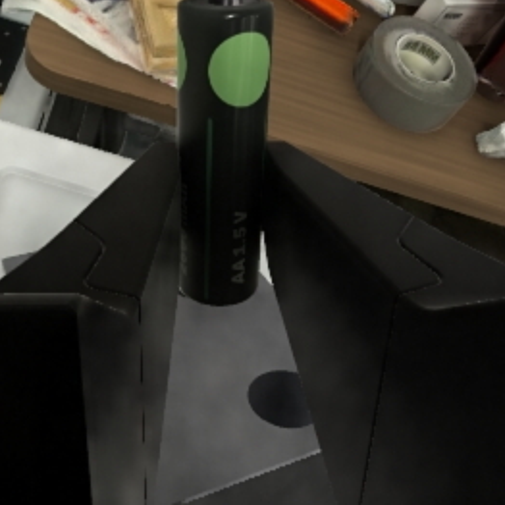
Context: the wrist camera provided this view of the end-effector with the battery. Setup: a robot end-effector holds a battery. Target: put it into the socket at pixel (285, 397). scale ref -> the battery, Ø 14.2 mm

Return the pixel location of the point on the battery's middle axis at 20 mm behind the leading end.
[220, 180]

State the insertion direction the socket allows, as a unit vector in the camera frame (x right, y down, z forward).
[0.01, 0.93, 0.37]

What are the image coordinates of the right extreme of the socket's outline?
[324, 402]

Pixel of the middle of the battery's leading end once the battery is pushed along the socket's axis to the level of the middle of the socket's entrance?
[214, 416]

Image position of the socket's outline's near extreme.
[286, 428]

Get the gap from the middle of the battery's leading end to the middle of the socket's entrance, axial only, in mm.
30

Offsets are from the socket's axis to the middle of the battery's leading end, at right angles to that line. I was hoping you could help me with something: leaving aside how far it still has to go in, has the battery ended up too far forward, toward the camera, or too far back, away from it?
forward

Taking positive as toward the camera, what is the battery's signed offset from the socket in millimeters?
+7 mm

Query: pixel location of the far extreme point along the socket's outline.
[285, 370]

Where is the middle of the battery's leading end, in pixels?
[217, 283]

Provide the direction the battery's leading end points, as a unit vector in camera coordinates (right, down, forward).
[0.01, 0.93, 0.37]

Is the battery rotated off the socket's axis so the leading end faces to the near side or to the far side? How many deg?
0 degrees

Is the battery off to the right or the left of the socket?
It's off to the left.

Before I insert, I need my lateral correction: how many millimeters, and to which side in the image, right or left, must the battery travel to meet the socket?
14 mm, right
